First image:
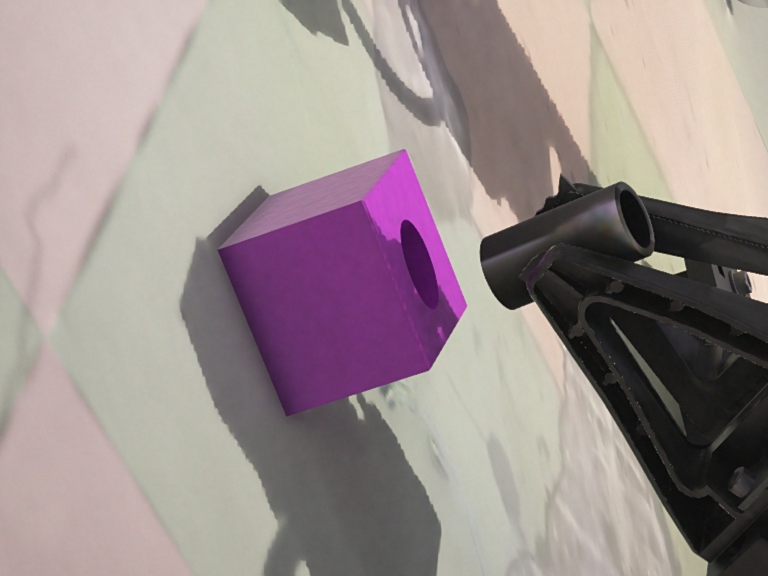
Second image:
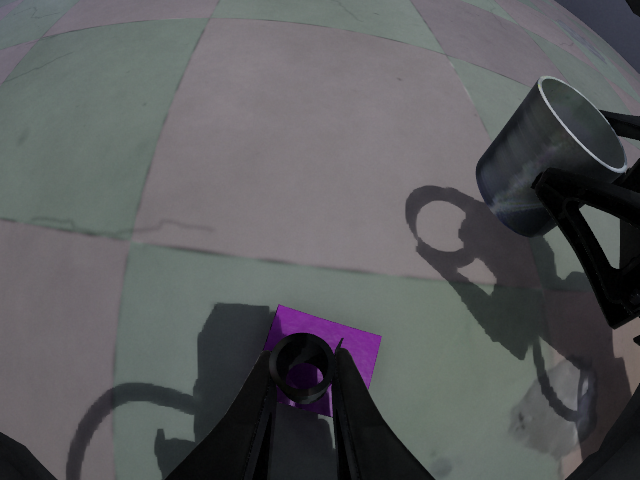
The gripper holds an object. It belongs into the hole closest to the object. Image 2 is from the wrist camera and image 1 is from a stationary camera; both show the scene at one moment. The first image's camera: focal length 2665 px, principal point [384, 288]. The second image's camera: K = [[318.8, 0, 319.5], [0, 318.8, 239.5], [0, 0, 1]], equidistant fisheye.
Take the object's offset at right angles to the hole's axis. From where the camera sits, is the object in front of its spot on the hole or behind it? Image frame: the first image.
in front
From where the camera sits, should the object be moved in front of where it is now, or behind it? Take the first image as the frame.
behind
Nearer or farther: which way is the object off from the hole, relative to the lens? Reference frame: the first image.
Nearer
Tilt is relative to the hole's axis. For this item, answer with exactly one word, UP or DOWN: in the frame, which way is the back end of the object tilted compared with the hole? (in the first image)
UP
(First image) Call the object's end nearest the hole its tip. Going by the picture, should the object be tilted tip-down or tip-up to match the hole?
tip-up
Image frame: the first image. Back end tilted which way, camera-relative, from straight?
Toward the camera.
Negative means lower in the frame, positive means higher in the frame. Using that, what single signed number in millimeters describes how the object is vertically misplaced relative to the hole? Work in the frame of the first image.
-7.8 mm
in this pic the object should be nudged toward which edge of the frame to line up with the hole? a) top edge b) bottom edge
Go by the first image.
a
